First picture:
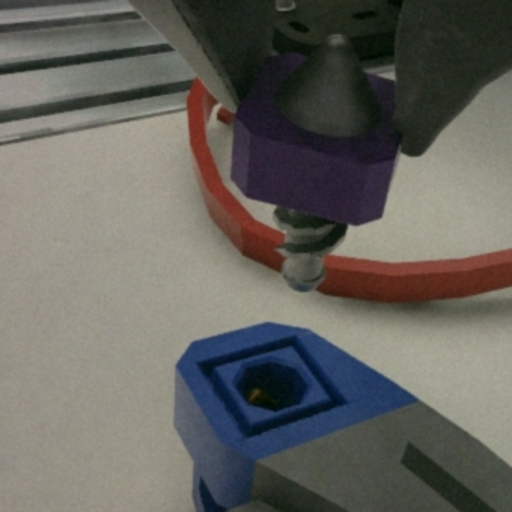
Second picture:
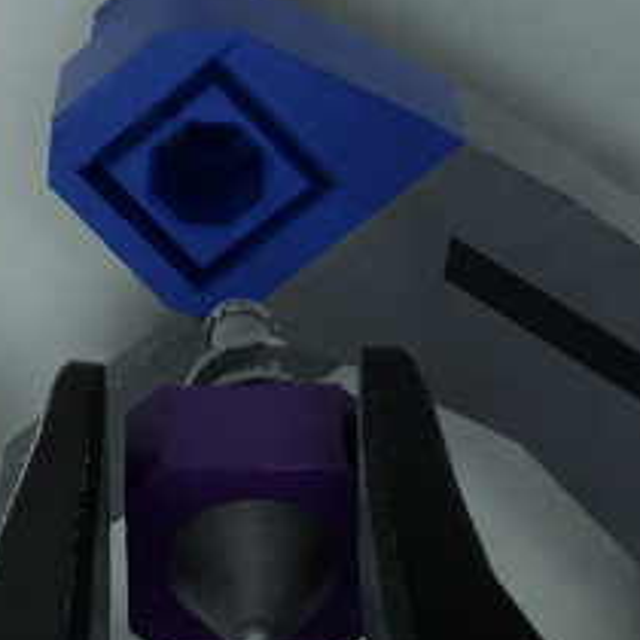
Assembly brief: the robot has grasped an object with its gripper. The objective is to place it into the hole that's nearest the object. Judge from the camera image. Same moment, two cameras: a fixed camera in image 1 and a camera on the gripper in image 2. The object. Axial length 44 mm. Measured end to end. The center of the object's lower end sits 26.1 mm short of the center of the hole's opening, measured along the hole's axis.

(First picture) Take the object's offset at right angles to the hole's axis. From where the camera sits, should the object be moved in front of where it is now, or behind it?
behind

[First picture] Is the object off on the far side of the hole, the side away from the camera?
No

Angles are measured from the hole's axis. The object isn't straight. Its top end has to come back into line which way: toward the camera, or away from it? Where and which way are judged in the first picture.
away

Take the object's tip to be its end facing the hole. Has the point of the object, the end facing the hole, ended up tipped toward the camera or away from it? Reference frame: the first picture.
Away from it
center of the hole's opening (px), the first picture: (273, 382)
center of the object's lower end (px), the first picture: (302, 281)
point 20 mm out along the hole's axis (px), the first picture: (283, 298)
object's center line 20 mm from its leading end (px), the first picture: (316, 185)
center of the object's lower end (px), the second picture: (239, 318)
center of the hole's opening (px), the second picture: (209, 178)
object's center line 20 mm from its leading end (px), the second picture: (246, 453)
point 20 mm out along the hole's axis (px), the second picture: (208, 266)
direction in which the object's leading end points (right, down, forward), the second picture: [0.00, -0.52, 0.85]
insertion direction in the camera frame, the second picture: [0.03, -0.41, 0.91]
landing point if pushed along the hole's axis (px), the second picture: (237, 198)
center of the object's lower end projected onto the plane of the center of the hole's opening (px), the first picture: (286, 395)

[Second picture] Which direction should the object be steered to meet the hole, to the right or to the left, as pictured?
It should be steered to the left.

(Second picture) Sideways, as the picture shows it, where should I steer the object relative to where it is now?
Further left
